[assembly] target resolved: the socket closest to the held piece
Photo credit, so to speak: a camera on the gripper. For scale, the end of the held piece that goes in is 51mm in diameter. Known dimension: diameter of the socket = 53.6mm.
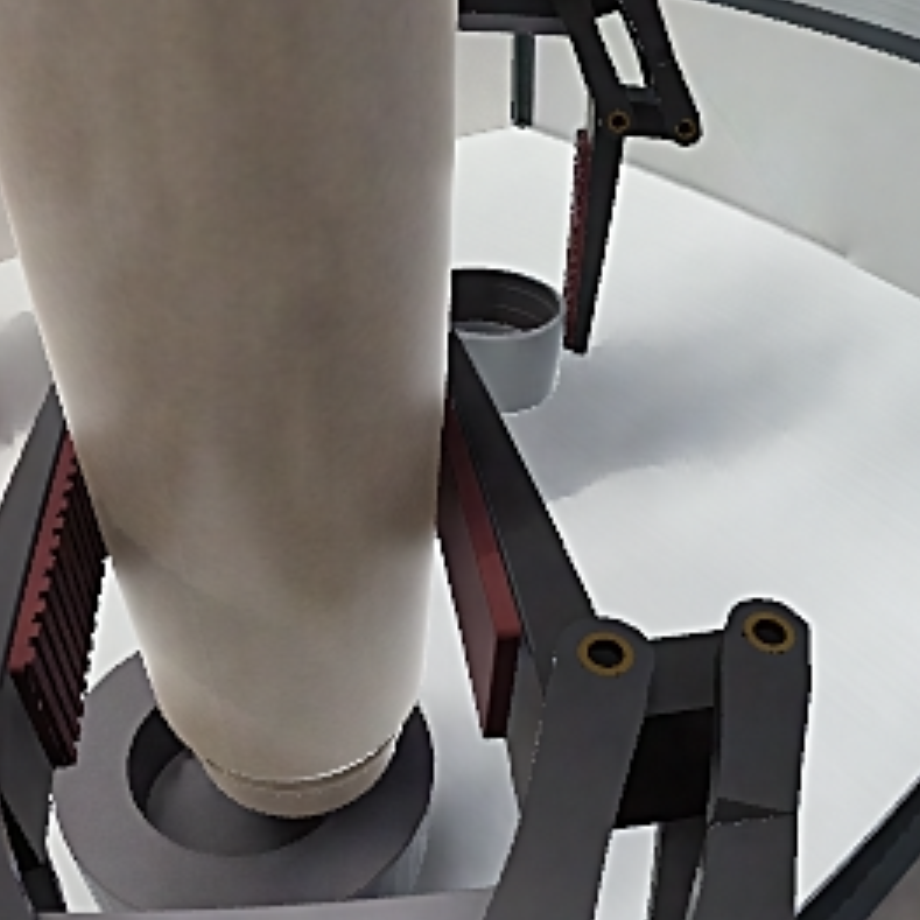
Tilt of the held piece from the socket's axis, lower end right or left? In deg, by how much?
1° right

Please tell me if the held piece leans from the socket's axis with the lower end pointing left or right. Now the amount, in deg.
1° right

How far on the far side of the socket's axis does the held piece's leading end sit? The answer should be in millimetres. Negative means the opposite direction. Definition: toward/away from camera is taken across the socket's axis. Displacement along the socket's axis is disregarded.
4

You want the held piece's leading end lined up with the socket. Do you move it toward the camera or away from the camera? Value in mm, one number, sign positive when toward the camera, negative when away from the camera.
4

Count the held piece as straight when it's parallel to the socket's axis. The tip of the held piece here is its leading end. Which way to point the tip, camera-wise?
Toward the camera.

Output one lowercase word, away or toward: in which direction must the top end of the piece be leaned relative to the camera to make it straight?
away

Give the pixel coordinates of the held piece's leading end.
(296, 726)

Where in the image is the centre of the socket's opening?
(239, 757)

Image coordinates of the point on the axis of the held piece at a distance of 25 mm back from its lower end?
(289, 667)

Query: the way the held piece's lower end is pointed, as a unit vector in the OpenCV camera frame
[0.08, 0.68, 0.73]

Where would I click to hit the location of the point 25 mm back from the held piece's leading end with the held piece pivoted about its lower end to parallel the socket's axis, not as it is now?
(289, 656)

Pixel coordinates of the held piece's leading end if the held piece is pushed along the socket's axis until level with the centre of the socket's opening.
(297, 736)
